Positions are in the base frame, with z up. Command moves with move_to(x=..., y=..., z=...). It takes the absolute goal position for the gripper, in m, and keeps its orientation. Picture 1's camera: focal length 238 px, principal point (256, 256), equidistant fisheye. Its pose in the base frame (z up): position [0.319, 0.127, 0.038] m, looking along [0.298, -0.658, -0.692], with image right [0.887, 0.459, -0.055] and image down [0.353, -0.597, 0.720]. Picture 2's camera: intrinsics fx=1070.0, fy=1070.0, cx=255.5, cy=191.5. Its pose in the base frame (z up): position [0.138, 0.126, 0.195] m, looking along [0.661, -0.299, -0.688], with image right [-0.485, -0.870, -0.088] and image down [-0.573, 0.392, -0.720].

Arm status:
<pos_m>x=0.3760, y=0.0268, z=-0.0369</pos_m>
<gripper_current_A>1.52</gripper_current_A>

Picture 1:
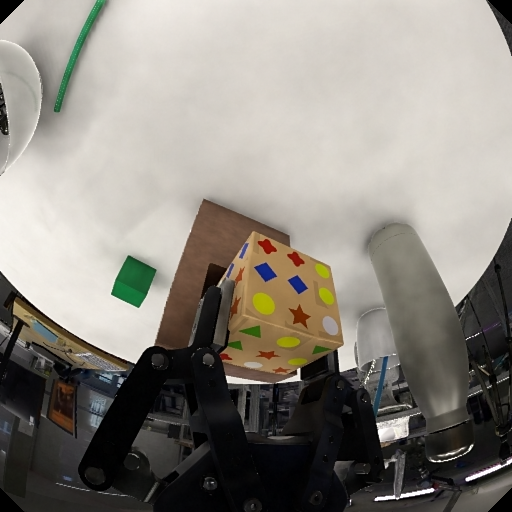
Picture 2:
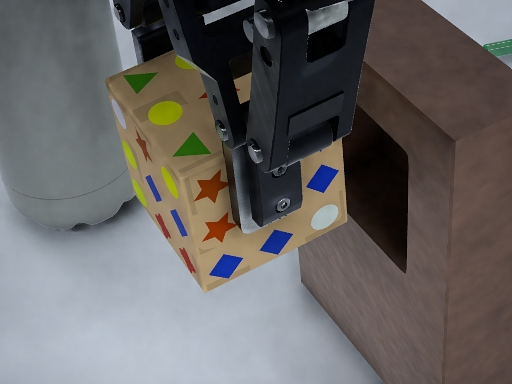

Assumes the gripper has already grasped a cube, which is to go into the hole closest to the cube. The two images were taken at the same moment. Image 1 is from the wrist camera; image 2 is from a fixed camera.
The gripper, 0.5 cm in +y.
move_to(x=0.3760, y=0.0318, z=-0.0369)

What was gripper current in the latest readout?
1.52 A
